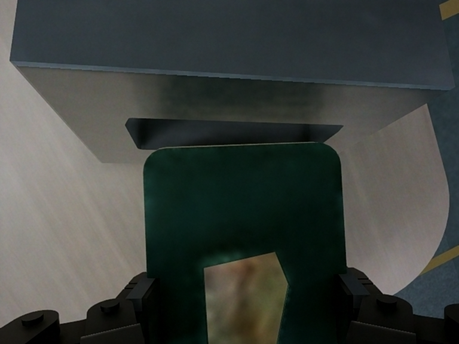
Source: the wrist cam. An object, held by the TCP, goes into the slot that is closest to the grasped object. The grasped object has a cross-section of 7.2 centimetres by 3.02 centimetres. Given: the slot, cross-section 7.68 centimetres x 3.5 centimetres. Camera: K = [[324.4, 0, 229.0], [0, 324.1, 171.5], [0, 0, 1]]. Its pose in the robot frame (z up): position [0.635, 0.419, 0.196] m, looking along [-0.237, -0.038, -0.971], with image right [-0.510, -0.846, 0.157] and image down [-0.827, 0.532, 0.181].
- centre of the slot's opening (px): [233, 138]
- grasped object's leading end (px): [239, 146]
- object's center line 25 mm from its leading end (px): [241, 210]
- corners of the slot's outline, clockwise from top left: [122, 117], [348, 125], [309, 152], [135, 149]
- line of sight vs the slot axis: 71°
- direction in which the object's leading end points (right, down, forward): [-0.04, -1.00, 0.05]
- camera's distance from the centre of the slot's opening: 12.5 cm
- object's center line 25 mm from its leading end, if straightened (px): [241, 210]
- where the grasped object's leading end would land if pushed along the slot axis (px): [239, 141]
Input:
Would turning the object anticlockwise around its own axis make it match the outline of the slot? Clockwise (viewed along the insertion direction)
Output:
no
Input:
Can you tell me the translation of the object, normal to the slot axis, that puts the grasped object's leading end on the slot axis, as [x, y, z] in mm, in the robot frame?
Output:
[2.6, 1.8, 2.8]
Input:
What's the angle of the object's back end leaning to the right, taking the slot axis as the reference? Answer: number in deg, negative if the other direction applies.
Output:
0
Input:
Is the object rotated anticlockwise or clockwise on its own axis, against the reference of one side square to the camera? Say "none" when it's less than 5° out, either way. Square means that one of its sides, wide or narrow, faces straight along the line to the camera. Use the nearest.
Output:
none
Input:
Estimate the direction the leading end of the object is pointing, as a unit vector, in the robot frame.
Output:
[0.83, -0.50, -0.24]
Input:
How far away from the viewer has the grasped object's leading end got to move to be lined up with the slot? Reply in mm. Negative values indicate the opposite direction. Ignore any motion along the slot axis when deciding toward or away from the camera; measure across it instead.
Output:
-3.5
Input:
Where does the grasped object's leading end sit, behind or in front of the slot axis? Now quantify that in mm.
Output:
3.5 mm behind
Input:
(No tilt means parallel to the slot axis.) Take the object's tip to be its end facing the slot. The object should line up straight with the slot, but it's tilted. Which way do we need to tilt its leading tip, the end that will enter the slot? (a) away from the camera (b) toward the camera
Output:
a
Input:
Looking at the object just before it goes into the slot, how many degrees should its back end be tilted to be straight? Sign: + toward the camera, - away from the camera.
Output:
+10°
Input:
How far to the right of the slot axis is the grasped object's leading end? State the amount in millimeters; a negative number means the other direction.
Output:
2.3
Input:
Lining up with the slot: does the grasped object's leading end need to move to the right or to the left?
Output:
left
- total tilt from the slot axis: 10°
